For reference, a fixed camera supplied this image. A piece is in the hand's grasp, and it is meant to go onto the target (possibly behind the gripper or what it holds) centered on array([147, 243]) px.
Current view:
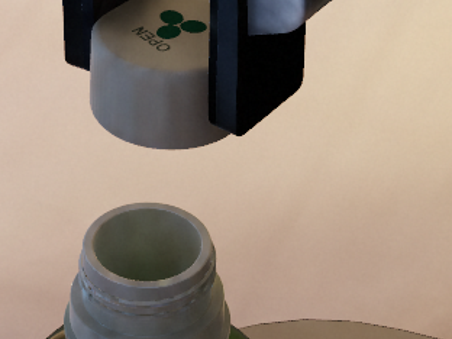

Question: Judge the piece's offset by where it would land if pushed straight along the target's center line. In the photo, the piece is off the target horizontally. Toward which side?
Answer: The right side

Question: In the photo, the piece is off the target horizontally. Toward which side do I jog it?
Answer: The left side

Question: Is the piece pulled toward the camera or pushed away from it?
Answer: pushed

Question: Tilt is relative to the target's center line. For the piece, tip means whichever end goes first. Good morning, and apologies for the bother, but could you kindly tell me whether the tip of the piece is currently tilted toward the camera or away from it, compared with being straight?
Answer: Toward

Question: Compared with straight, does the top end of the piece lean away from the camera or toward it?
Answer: away

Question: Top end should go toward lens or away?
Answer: toward
